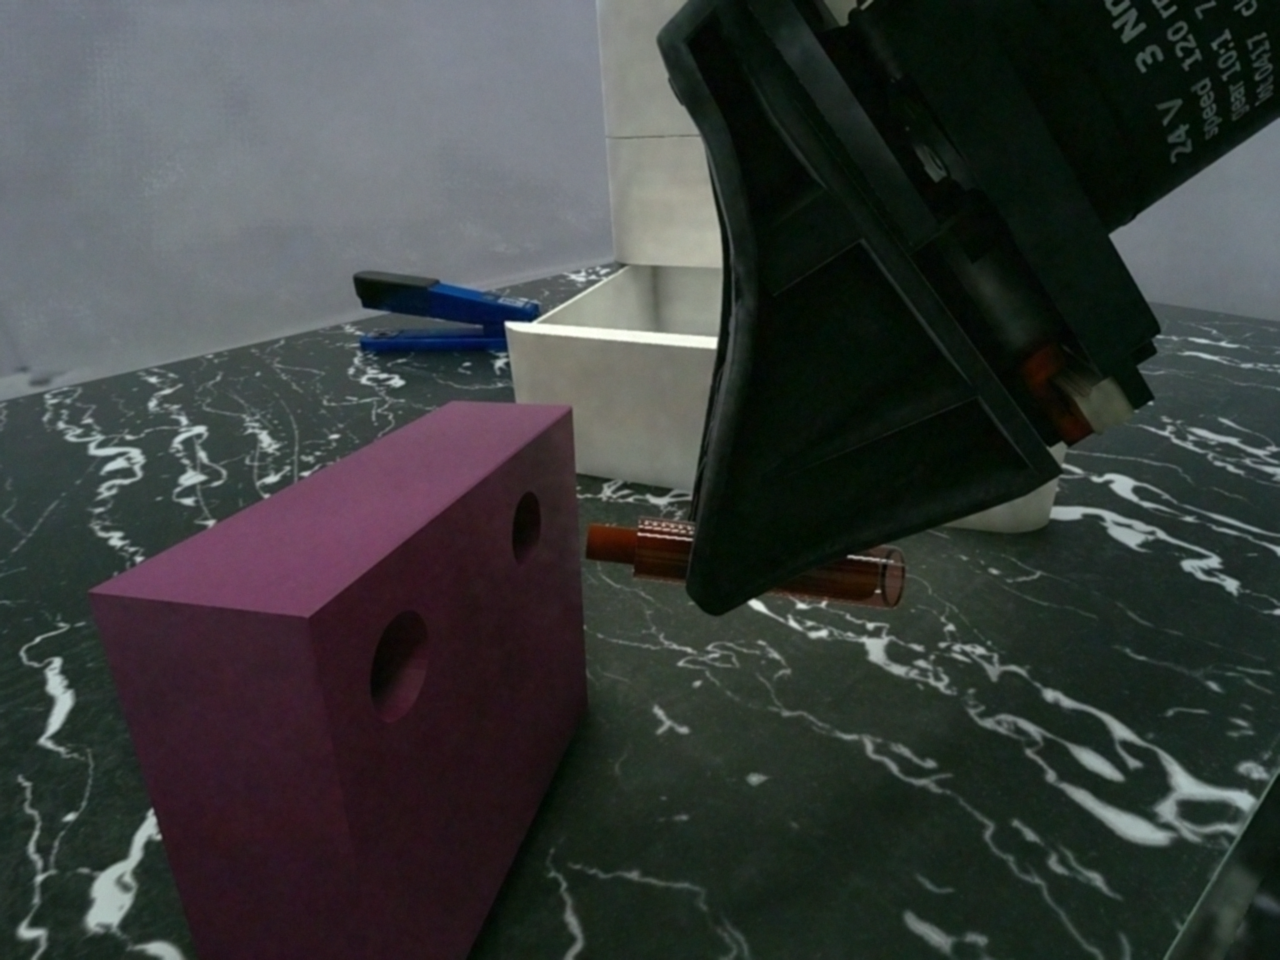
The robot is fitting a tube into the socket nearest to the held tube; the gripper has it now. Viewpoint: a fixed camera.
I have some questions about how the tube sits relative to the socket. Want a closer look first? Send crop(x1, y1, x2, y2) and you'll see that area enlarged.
crop(430, 350, 700, 620)
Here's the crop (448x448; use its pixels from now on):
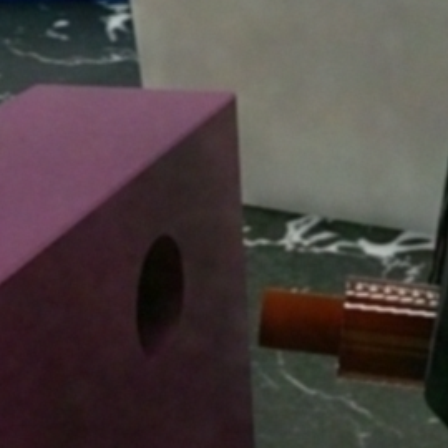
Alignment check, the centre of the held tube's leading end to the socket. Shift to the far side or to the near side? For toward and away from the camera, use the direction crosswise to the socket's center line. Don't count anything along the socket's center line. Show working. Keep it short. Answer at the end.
Leading end at (262, 317), socket at (161, 297)
Gap along the axis ≈ 15.1 mm
Pushed straight in, it lands at (167, 309)
Its miss has a component of 7.4 px to the far side
Scale that way ≈ 2.37 px/mm
Offset = 7.4 / 2.37 = 3.1 mm
Answer: near side
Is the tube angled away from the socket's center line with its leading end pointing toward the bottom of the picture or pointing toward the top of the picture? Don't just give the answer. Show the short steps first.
Leading end at (262, 317)
20 mm back along its center line: (394, 333)
If it were straight, that would be at (392, 327)
The difference has a component of 5.4 px toward the bottom of the picture
At about 6.74 px/mm, that's 5.4 / 6.74 = 0.8 mm
Its back end leans asin(0.8 / 20) = 2° that way, so its leading end points toward the top of the picture
Answer: up
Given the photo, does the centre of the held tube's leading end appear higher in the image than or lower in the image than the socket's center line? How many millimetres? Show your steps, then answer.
Leading end at (262, 317), socket at (161, 297)
Gap along the axis ≈ 15.1 mm
Pushed straight in, it lands at (167, 309)
Its miss has a component of 11.4 px toward the bottom of the picture
Scale that way ≈ 6.59 px/mm
Offset = 11.4 / 6.59 = 1.7 mm
Answer: lower, 1.7 mm
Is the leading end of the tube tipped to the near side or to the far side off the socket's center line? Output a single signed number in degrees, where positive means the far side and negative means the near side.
-13
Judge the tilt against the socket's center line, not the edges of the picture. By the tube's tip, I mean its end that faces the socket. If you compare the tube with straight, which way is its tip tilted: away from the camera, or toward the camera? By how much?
Toward the camera, 13 degrees
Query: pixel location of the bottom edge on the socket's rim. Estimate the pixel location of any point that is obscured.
(155, 361)
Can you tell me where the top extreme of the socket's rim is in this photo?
(167, 234)
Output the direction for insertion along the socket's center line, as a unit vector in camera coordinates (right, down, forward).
[-0.97, -0.06, 0.22]
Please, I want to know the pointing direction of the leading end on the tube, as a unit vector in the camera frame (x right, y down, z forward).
[-0.99, -0.12, 0.00]
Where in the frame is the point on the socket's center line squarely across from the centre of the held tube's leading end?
(257, 305)
